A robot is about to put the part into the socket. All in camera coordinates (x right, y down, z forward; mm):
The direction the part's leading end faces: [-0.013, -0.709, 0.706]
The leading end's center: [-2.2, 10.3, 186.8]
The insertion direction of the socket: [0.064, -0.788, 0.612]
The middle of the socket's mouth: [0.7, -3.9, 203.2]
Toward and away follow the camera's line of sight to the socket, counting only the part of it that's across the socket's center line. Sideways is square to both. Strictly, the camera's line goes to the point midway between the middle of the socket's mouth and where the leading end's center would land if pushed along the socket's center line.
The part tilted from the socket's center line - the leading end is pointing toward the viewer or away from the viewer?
Away
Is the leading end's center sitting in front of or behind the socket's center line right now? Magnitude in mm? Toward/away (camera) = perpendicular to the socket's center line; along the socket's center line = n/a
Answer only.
In front, 4.2 mm
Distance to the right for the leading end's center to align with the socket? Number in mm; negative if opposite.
1.8
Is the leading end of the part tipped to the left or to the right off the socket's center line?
Left
